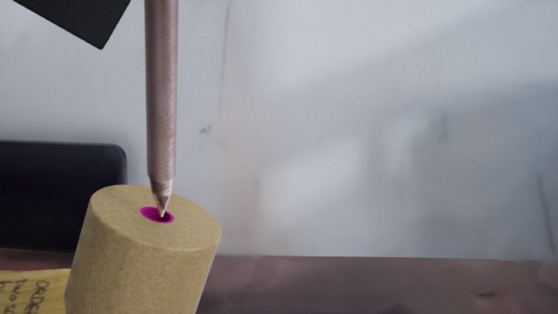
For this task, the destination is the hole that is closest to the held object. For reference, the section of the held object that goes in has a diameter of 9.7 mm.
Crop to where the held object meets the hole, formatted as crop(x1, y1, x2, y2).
crop(140, 130, 260, 250)
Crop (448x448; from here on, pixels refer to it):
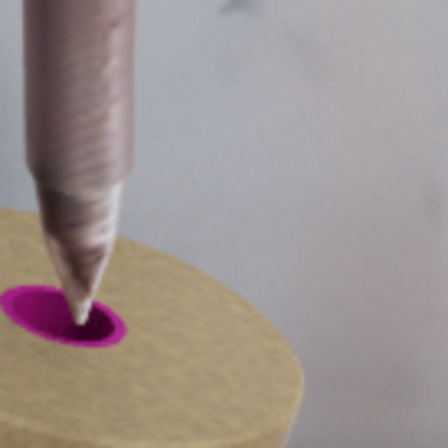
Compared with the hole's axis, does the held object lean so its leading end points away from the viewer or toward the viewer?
Away
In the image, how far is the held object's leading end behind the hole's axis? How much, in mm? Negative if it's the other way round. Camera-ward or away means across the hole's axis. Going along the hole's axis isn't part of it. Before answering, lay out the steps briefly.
Leading end at (79, 321), hole at (63, 315)
Gap along the axis ≈ 3.4 mm
Pushed straight in, it lands at (70, 352)
Its miss has a component of 33.5 px toward the viewer
Scale that way ≈ 4.3 px/mm
Offset = 33.5 / 4.3 = 7.8 mm
Answer: -7.8
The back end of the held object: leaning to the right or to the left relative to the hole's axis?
Left
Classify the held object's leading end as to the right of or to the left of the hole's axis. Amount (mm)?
Right, 1.7 mm
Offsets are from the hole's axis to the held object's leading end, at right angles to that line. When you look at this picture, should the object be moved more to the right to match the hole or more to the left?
left
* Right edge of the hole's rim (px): (115, 330)
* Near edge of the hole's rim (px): (56, 337)
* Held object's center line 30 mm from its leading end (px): (80, 79)
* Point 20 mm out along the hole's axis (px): (119, 133)
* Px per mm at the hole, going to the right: 10.3
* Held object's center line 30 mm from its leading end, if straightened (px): (168, 36)
